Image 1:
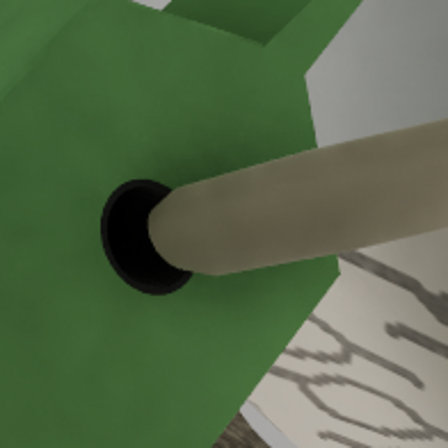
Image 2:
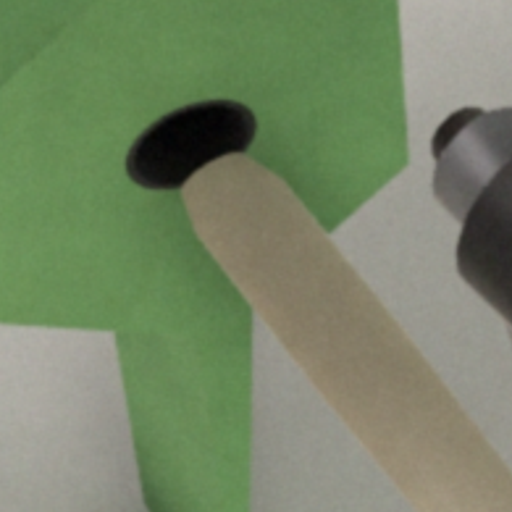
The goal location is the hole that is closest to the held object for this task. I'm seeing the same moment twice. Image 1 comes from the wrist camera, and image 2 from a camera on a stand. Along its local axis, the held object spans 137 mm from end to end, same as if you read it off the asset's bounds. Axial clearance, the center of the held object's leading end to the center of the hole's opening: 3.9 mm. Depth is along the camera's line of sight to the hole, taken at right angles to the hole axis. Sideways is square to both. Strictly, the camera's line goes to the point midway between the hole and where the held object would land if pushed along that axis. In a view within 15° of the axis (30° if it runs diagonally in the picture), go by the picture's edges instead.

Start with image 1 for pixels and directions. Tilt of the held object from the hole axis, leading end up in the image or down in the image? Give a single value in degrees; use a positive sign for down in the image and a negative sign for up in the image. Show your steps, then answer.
Leading end at (170, 238)
30 mm back along its center line: (345, 196)
If it were straight, that would be at (331, 285)
The difference has a component of 89.9 px up in the image
At about 10.1 px/mm, that's 89.9 / 10.1 = 8.9 mm
Its tail end leans asin(8.9 / 30) = 17° that way, so its leading end points down in the image
So: 17
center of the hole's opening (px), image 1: (151, 237)
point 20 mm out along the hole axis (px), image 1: (250, 266)
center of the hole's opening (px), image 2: (191, 144)
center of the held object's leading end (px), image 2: (208, 168)
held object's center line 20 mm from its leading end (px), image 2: (314, 301)
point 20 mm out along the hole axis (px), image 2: (271, 256)
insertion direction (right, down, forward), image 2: [-0.40, -0.60, 0.69]
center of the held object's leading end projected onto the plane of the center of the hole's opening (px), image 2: (193, 147)
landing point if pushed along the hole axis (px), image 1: (152, 233)

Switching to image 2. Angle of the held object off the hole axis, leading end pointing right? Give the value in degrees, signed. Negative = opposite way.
-2

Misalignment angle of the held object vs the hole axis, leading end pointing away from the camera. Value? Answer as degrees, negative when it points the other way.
-17

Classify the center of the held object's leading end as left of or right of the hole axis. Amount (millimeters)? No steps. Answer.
0.1 mm right

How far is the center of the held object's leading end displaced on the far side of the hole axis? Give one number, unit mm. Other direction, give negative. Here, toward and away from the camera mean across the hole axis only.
0.5

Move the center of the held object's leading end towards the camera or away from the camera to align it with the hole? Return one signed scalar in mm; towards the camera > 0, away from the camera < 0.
0.5
